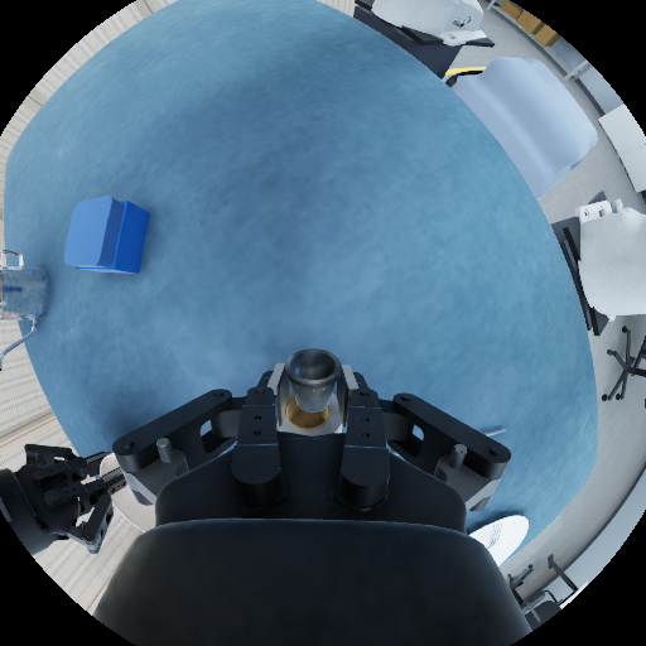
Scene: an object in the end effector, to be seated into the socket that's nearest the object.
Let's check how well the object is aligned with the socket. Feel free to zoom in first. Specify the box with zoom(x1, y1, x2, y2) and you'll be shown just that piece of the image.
zoom(220, 360, 350, 490)
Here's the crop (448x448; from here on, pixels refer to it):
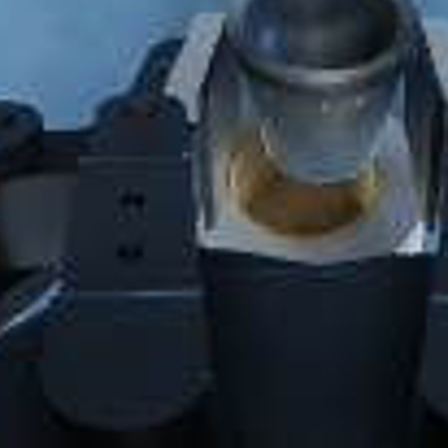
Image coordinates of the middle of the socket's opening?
[302, 178]
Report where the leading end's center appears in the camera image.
[321, 145]
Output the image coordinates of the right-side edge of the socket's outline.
[374, 178]
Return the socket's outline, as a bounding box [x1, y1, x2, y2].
[230, 124, 374, 237]
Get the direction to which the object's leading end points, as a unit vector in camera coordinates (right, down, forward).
[-0.03, 0.87, 0.50]
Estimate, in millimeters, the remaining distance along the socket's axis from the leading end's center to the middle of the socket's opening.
11 mm
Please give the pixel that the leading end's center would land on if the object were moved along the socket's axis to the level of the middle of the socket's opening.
[321, 178]
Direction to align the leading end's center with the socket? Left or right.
left
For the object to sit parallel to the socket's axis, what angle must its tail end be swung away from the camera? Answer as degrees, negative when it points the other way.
-4
